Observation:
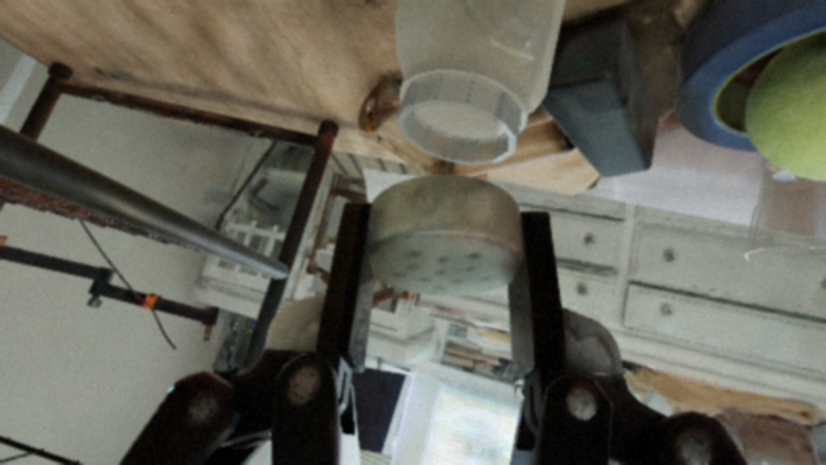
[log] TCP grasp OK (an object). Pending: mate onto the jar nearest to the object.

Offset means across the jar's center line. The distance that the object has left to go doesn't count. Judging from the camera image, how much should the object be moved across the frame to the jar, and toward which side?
2.3 mm toward the left
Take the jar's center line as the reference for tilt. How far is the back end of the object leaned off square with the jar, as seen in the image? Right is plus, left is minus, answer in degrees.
11°
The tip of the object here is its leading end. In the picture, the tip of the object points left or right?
left
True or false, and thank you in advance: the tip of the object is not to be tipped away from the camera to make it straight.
True
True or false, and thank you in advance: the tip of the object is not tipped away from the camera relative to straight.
False
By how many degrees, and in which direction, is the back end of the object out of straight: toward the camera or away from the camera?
17°, toward the camera
